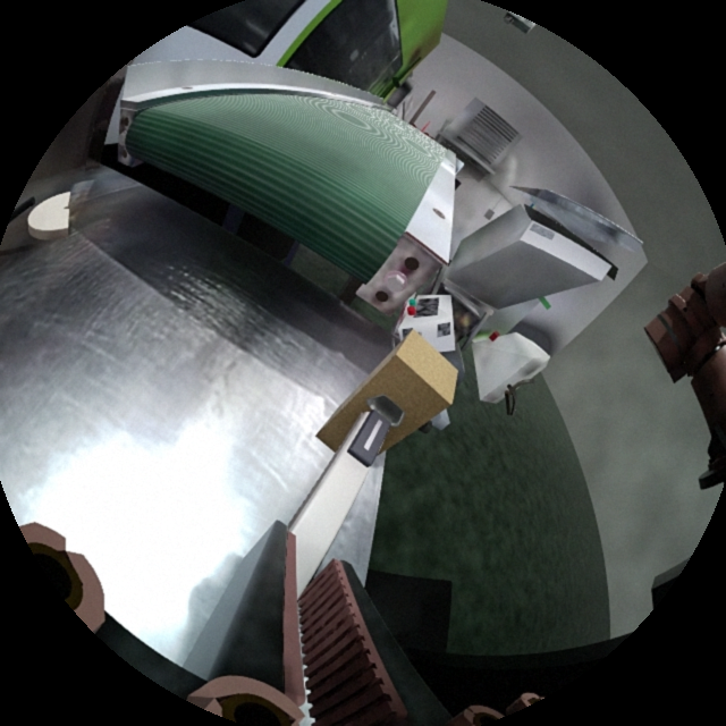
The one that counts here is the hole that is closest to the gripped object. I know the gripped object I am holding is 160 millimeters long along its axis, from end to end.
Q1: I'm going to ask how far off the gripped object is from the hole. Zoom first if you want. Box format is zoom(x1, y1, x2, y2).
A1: zoom(280, 390, 440, 550)
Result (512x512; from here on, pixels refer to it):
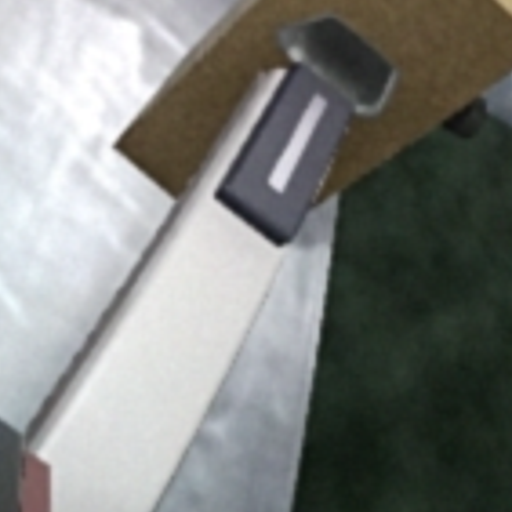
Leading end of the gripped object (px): (311, 94)
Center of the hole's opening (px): (341, 62)
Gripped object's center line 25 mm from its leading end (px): (248, 210)
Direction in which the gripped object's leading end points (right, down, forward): [0.37, -0.46, 0.80]
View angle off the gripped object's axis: 45 degrees
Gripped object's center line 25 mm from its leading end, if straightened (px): (246, 206)
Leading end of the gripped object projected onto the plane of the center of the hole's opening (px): (320, 79)

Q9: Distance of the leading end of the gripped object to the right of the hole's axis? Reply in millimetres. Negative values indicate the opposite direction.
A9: -2

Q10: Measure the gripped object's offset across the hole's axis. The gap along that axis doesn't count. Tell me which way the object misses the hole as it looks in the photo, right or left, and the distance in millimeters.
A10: Left, 2 millimeters

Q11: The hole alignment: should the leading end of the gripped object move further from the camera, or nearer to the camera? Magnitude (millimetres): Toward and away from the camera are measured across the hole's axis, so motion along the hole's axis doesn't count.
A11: 5 mm nearer

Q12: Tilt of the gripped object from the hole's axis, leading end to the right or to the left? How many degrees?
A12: 1 degree left

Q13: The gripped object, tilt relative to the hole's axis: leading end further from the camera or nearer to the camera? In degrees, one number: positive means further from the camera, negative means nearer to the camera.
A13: -1
